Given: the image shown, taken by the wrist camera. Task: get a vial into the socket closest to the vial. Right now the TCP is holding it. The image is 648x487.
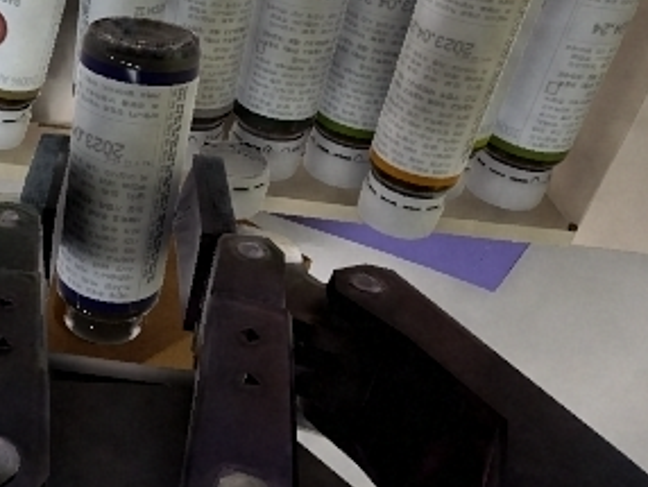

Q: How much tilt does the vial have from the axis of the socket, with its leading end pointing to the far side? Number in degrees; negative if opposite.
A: -5
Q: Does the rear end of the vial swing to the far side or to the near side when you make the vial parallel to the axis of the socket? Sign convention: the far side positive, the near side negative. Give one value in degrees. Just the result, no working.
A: -5
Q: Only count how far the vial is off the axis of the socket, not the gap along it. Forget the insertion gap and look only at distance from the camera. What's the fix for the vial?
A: Move it away from the camera.
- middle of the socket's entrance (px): [99, 310]
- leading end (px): [103, 319]
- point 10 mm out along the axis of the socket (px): [104, 280]
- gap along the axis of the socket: 12 mm
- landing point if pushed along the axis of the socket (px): [98, 354]
